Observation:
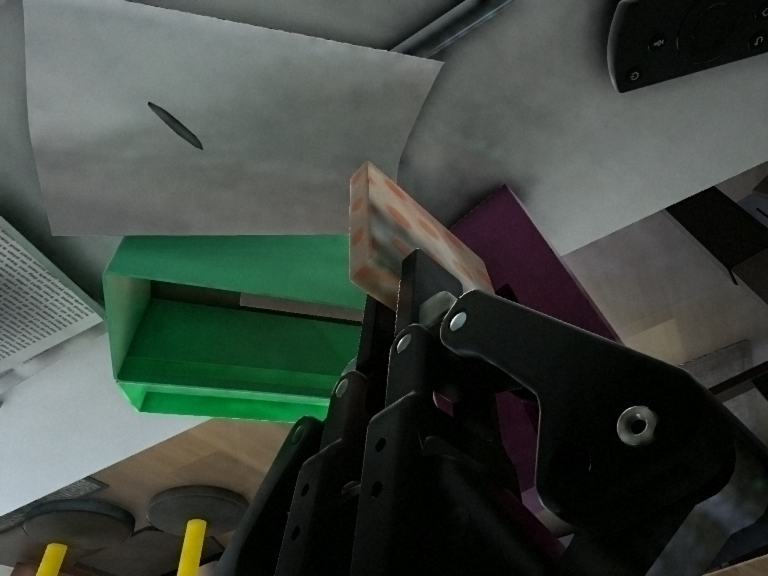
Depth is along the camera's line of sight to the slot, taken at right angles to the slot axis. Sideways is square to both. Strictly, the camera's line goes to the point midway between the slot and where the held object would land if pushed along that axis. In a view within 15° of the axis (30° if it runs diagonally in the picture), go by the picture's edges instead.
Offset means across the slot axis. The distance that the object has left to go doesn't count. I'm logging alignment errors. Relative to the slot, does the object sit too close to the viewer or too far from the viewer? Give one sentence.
It sits too far from the viewer.
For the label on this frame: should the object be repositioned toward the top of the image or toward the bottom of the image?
Bottom
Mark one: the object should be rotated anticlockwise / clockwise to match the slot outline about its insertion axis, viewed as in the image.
anticlockwise
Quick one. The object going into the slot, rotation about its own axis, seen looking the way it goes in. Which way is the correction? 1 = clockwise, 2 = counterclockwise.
2
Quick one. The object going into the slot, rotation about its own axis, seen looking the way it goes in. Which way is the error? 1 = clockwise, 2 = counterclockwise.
1
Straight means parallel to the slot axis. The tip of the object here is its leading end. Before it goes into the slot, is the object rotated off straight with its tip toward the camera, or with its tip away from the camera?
It's rotated with its tip toward the camera.
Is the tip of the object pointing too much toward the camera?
Yes
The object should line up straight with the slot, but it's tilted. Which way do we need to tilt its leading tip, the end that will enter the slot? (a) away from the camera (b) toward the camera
a
